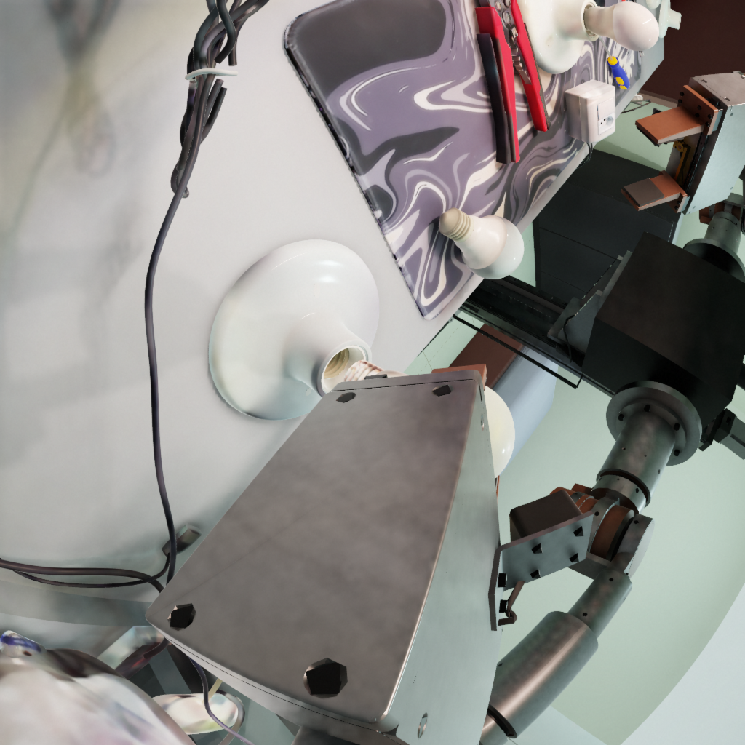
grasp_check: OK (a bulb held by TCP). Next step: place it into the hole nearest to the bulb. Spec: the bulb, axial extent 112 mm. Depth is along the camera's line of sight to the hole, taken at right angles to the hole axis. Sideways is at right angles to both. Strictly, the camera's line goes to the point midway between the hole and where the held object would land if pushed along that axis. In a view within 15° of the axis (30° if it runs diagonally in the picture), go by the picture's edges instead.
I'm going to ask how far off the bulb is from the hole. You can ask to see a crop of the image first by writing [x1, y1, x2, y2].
[280, 320, 390, 430]
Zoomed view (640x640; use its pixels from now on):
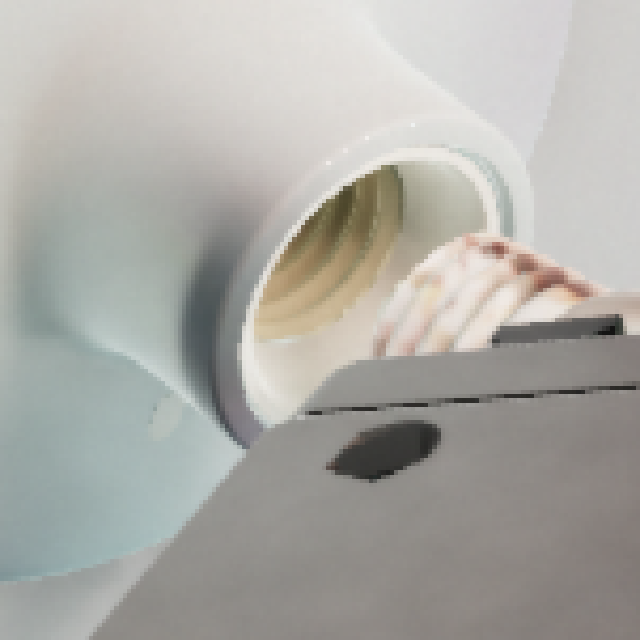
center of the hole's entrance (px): [382, 299]
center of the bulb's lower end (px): [399, 312]
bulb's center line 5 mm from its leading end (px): [431, 331]
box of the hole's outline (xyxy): [243, 147, 512, 444]
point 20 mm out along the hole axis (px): [500, 393]
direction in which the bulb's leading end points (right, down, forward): [-0.74, -0.40, 0.55]
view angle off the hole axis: 52 degrees
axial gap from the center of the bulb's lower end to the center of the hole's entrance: 2.8 mm
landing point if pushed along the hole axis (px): [383, 300]
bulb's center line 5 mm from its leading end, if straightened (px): [428, 335]
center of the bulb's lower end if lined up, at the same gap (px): [398, 311]

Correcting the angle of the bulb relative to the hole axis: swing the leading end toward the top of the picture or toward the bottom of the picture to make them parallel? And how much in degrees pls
up, 7 degrees

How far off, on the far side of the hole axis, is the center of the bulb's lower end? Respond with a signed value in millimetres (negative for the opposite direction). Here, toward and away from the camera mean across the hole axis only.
+0.2
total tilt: 7 degrees
